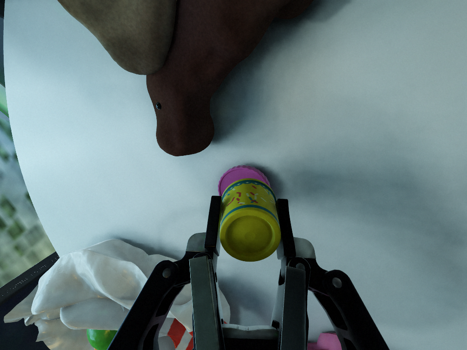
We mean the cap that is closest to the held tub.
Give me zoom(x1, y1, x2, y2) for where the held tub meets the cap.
zoom(190, 150, 320, 280)
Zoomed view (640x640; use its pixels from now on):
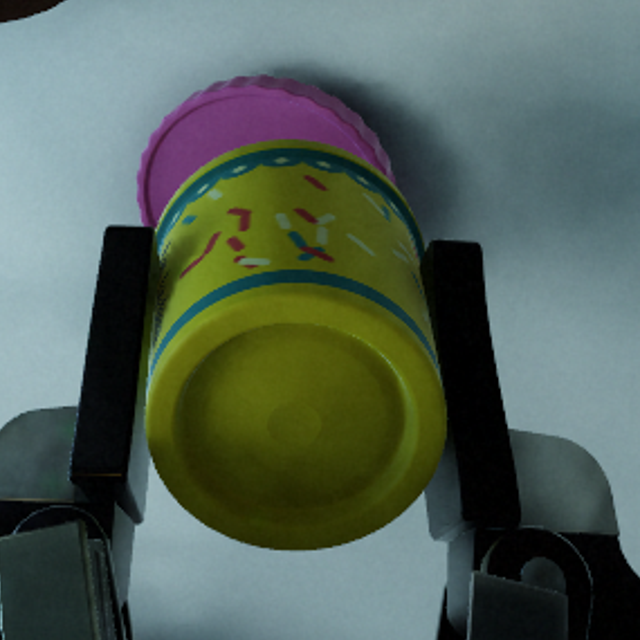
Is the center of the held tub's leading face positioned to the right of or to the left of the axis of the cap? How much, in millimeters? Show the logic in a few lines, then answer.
Leading end at [285, 265], cap at [261, 206]
Gap along the axis ≈ 22.4 mm
Pushed straight on, it lands at [310, 204]
Its miss has a component of 44.1 px to the right
Scale that way ≈ 5.08 px/mm
Offset = 44.1 / 5.08 = 8.7 mm
So: 8.7 mm right
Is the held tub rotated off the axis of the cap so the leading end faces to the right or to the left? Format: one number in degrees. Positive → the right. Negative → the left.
-10
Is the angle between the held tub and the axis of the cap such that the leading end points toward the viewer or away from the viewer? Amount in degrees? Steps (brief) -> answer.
Leading end at [285, 265]
30 mm back along its center line: [290, 356]
If it were straight, that would be at [241, 375]
The difference has a component of 33.5 px toward the viewer
At about 5.42 px/mm, that's 33.5 / 5.42 = 6.2 mm
Its back end leans asin(6.2 / 30) = 12° that way, so its leading end points away from the viewer
So: 12 deg away
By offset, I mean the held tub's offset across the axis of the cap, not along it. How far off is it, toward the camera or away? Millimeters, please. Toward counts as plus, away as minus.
+5.1 mm
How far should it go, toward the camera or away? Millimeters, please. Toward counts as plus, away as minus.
-5.1 mm
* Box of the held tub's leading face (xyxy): [151, 137, 422, 382]
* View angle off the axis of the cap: 32 deg
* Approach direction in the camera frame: [0.29, -0.39, 0.88]
